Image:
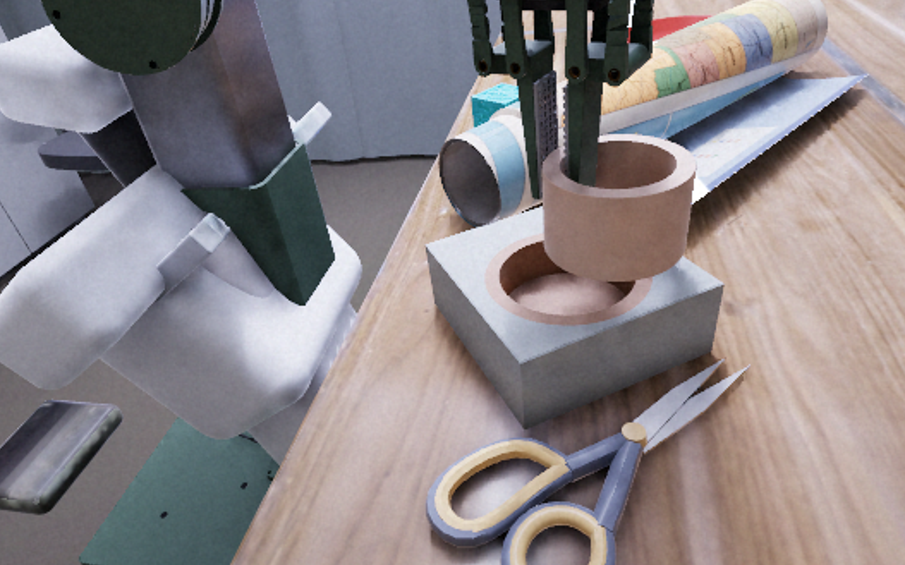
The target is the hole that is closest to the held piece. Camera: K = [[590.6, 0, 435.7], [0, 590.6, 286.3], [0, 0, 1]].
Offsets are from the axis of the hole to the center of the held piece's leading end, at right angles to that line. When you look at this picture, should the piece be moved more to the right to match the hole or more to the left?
left

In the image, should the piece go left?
Yes

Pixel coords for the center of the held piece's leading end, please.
(612, 242)

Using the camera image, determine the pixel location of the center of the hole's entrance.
(566, 273)

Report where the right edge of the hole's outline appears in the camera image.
(636, 274)

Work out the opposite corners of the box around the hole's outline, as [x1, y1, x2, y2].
[498, 237, 636, 315]

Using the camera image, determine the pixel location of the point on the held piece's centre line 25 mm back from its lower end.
(614, 204)

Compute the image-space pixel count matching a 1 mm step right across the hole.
1.7

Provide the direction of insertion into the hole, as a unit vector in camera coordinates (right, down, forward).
[0.13, 0.81, 0.58]

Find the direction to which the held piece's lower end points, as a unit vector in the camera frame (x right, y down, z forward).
[0.13, 0.81, 0.58]

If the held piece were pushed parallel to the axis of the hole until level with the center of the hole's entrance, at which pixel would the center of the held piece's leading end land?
(611, 270)

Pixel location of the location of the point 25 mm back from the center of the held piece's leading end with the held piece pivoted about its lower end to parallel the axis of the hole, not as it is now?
(614, 204)
